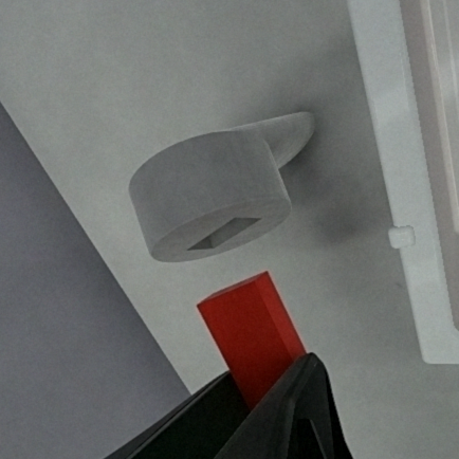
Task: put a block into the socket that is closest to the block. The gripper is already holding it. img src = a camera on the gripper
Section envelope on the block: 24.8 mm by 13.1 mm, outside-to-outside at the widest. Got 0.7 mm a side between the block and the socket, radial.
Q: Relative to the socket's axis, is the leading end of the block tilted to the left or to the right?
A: Left
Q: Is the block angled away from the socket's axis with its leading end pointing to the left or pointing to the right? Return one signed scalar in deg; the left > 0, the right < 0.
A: +6
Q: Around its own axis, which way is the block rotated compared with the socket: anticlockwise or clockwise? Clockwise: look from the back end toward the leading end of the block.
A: Clockwise
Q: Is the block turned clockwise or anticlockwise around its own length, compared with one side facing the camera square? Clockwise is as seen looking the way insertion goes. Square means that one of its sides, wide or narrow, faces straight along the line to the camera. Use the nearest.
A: Anticlockwise
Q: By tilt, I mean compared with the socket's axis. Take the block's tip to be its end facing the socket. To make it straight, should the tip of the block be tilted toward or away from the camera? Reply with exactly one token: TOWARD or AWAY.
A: AWAY
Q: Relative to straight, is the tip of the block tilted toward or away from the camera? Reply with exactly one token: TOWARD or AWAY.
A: TOWARD
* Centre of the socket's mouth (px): (223,234)
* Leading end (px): (231,287)
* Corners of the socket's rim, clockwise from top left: (185,250), (235,217), (262,218), (213,248)
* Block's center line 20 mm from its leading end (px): (256,337)
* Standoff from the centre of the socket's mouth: 18.6 mm
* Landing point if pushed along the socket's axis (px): (213,238)
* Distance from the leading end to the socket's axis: 3.7 mm
